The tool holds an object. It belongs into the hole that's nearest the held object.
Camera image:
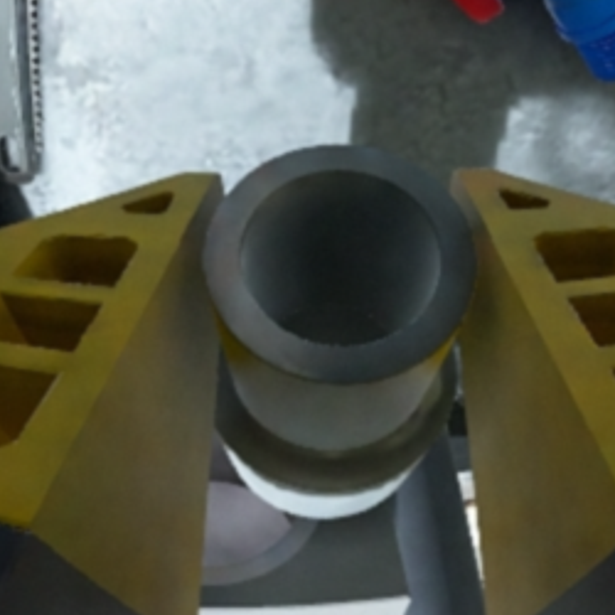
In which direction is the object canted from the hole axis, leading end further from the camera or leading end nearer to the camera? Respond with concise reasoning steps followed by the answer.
Leading end at (323, 426)
50 mm back along its center line: (331, 353)
If it were straight, that would be at (341, 258)
The difference has a component of 80.2 px nearer to the camera
At about 4.34 px/mm, that's 80.2 / 4.34 = 18.5 mm
Its tail end leans asin(18.5 / 50) = 22° that way, so its leading end points further from the camera
=> further
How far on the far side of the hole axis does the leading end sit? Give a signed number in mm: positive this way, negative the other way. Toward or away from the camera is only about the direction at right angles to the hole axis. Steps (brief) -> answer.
Leading end at (323, 426), hole at (203, 482)
Gap along the axis ≈ 10.1 mm
Pushed straight in, it lands at (320, 451)
Its miss has a component of 34.3 px further from the camera
Scale that way ≈ 3.67 px/mm
Offset = 34.3 / 3.67 = 9.3 mm
=> +9.3
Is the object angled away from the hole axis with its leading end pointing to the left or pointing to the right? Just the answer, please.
right
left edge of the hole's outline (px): (105, 473)
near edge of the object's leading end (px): (328, 518)
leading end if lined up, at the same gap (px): (200, 458)
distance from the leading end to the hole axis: 26.7 mm
